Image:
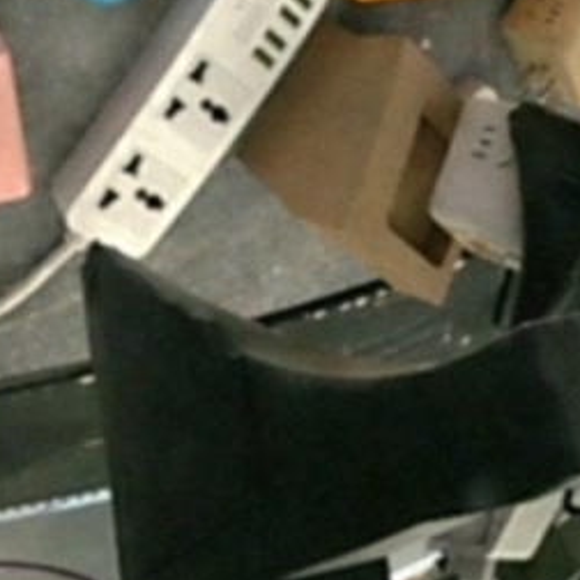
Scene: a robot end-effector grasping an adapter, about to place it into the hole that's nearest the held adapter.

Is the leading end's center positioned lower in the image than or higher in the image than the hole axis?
higher

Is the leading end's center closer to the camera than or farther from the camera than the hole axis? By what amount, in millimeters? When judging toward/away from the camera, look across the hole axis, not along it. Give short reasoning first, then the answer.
Leading end at [467, 174], hole at [436, 186]
Gap along the axis ≈ 4.3 mm
Pushed straight in, it lands at [460, 173]
Its miss has a component of 21.0 px farther from the camera
Scale that way ≈ 1.02 px/mm
Offset = 21.0 / 1.02 = 20.6 mm
Final answer: 20.6 mm farther

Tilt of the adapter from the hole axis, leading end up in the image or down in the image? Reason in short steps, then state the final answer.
Leading end at [467, 174]
30 mm back along its center line: [515, 188]
If it were straight, that would be at [517, 183]
The difference has a component of 5.0 px down in the image
At about 2.3 px/mm, that's 5.0 / 2.3 = 2.2 mm
Its tail end leans asin(2.2 / 30) = 4° that way, so its leading end points up in the image
Final answer: up

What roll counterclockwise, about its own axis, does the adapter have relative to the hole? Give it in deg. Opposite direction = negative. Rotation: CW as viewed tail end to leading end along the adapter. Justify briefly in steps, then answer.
Across its leading end, its midline runs from [446, 228] to [485, 122]
Matched to the hole, that would run from [445, 227] to [485, 122]
So it's rolled about 1° counterclockwise
Final answer: 1
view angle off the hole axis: 57°
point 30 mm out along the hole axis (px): [488, 197]
